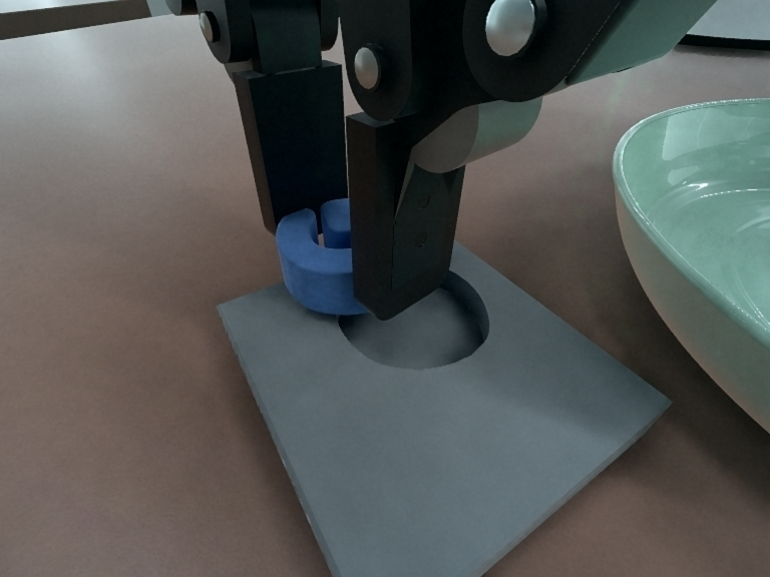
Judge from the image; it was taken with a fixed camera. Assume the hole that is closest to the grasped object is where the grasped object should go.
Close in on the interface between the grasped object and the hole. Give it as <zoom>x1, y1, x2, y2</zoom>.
<zoom>130, 130, 520, 520</zoom>
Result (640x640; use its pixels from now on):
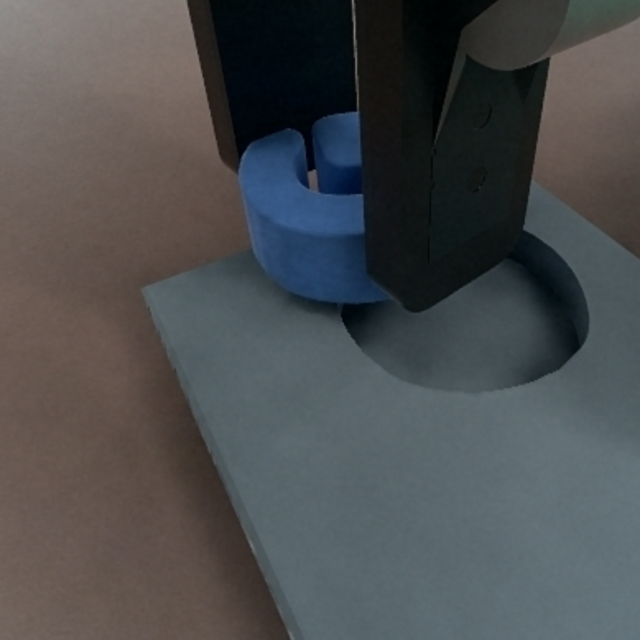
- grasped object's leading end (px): (355, 233)
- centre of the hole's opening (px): (458, 293)
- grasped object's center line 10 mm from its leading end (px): (351, 177)
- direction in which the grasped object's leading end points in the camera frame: [-0.01, 0.76, 0.65]
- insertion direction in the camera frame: [0.00, 0.75, 0.66]
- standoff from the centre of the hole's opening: 2.4 mm
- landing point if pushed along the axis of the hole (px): (356, 245)
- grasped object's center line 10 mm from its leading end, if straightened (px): (351, 178)

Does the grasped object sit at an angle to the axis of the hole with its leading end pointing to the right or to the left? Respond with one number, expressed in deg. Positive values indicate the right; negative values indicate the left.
0

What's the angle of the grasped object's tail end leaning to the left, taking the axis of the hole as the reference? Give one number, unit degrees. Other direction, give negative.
0

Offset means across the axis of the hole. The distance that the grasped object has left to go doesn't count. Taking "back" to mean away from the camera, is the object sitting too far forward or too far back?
too far back

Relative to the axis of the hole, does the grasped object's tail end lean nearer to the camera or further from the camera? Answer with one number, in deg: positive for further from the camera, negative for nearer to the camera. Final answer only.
1
